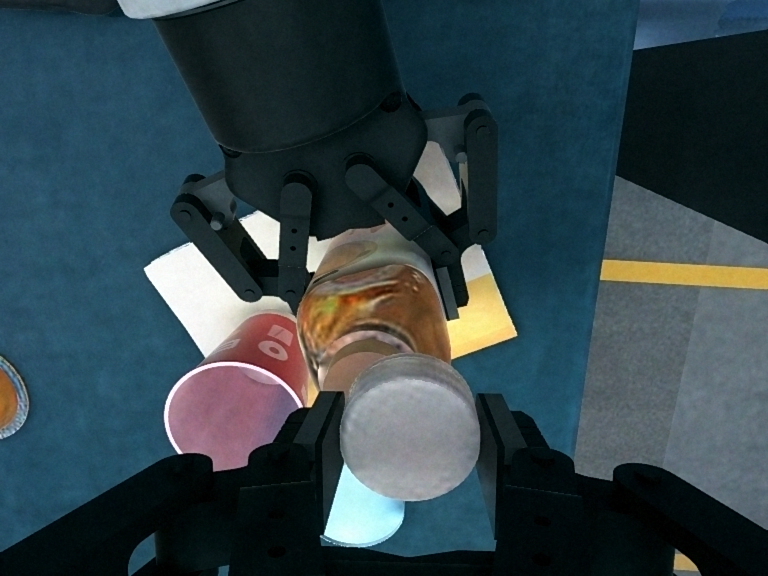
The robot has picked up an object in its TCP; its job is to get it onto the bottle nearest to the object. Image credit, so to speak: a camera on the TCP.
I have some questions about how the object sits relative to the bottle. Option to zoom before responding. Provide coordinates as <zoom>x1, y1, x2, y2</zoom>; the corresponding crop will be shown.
<zoom>200, 170, 540, 510</zoom>
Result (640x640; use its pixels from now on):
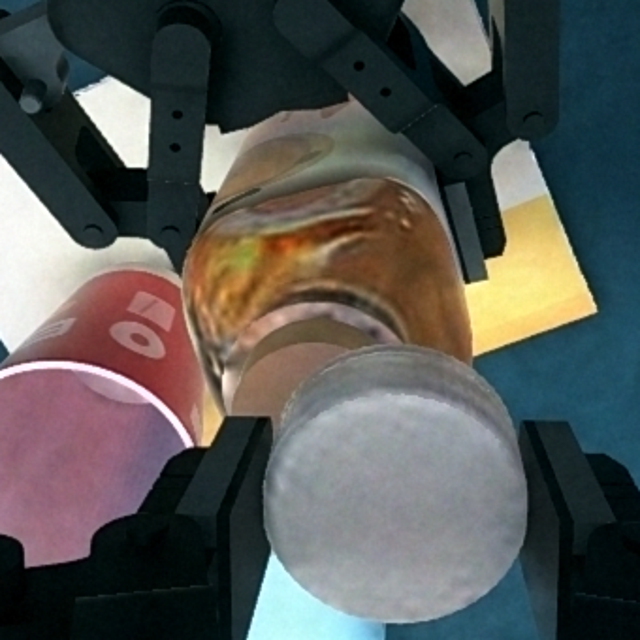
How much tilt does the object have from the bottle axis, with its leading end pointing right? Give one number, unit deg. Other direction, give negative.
0
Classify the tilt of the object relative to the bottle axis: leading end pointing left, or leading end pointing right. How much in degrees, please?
0°
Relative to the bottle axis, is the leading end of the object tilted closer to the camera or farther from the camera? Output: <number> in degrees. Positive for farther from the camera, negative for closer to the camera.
4
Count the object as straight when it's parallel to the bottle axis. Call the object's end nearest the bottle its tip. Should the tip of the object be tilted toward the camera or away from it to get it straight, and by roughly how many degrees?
Toward the camera, 4°
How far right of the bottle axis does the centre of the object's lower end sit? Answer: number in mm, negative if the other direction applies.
14.0
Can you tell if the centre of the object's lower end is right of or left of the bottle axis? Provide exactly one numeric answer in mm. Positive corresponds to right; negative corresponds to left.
14.0
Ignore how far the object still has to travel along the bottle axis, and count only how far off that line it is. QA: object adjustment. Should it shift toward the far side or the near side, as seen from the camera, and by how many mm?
Far side, 10.5 mm
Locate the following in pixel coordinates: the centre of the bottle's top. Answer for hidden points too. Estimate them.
(316, 420)
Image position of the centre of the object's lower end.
(395, 454)
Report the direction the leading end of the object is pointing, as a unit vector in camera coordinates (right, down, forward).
[0.05, -0.29, 0.96]
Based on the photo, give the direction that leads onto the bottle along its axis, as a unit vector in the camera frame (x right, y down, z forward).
[0.05, -0.36, 0.93]
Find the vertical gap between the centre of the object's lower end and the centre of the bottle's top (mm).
24.5 mm
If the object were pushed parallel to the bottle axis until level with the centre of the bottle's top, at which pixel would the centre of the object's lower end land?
(395, 377)
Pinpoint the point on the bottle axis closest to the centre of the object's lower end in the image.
(304, 501)
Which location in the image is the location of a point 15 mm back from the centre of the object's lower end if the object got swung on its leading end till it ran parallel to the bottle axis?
(394, 513)
